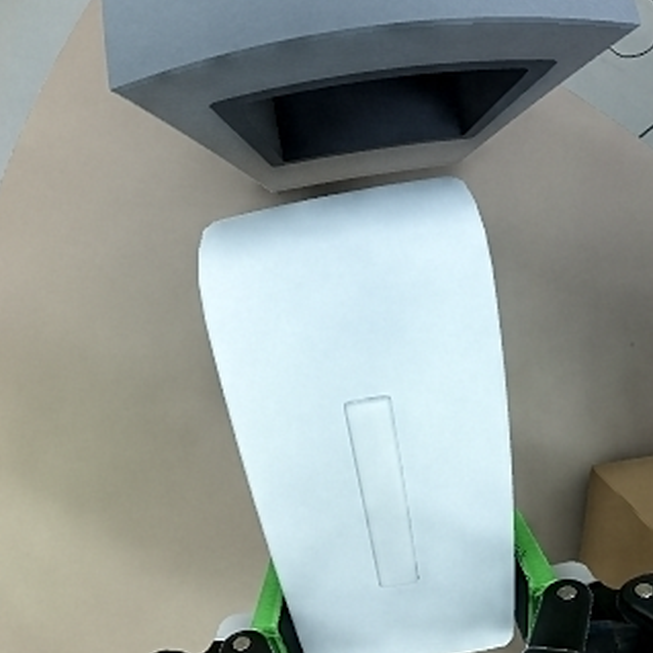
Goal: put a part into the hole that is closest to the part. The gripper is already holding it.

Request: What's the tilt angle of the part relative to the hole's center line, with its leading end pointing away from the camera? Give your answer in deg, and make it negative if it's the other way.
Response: -1
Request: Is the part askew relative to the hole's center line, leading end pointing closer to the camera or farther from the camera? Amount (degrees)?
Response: closer, 1°
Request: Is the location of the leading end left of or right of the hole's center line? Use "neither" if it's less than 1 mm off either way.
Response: left
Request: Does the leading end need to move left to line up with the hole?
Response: no
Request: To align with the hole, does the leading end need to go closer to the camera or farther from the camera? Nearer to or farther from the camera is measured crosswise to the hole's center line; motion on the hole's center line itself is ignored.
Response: farther
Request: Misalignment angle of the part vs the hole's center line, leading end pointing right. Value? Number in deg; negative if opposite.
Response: -1
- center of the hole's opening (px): [379, 120]
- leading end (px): [333, 199]
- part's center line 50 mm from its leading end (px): [368, 380]
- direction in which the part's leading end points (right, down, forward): [-0.19, -0.94, -0.29]
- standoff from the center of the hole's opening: 22 mm
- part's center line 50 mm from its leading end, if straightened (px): [364, 382]
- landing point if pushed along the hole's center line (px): [319, 121]
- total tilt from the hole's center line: 2°
